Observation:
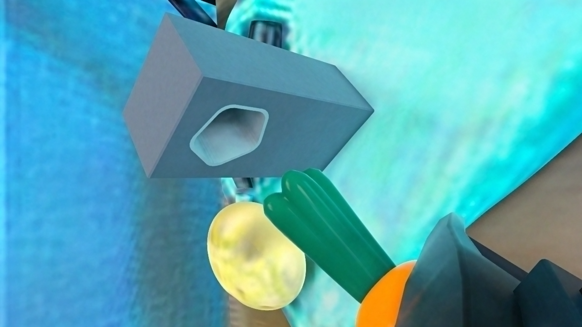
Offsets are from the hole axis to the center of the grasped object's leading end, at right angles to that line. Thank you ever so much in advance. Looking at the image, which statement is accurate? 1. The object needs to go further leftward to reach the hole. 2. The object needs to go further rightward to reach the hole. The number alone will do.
1
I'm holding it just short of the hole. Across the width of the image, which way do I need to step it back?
To the left.
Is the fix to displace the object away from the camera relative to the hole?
Yes
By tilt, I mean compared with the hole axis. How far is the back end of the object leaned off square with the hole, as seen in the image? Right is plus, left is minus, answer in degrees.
12°
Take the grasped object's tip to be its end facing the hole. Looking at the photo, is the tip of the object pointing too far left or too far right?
It's pointing too far left.
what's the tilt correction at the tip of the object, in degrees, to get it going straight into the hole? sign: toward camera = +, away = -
+2°
